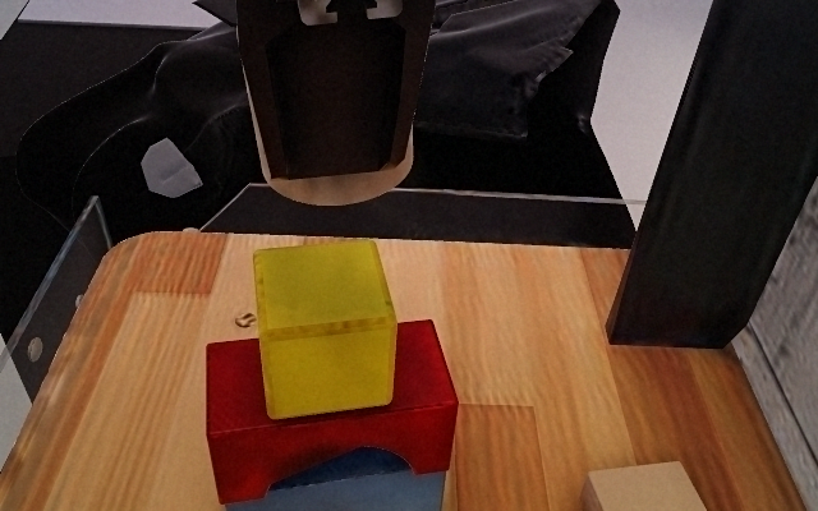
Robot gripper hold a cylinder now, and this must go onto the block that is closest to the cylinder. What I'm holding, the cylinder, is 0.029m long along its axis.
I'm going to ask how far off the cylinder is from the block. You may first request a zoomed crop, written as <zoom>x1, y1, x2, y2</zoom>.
<zoom>160, 0, 560, 400</zoom>
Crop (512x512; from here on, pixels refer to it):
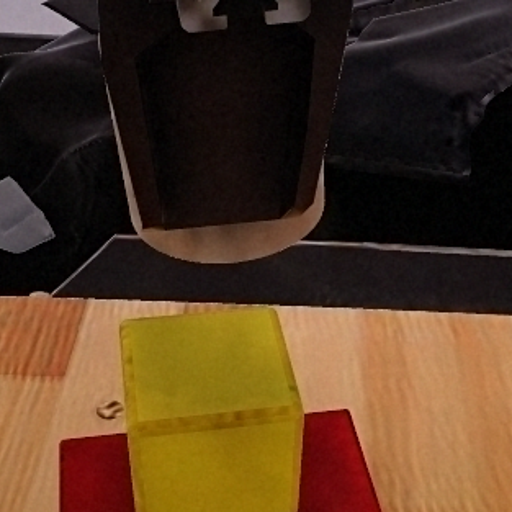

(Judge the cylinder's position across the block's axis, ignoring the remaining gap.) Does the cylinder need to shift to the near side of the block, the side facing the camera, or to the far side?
far

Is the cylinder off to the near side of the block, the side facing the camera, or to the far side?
near

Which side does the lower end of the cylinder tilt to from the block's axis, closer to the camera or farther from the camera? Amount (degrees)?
Closer, 0.1 degrees

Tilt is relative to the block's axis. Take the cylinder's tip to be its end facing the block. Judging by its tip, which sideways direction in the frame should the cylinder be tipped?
Left

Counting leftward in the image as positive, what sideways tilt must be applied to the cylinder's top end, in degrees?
-4.2°

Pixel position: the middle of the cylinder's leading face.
(228, 208)

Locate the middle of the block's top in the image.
(207, 359)

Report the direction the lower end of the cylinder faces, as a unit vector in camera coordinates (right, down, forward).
[0.03, 0.76, 0.65]

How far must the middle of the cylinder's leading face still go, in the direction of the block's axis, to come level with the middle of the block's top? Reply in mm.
32.2 mm

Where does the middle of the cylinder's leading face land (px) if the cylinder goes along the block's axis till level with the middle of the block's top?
(231, 365)
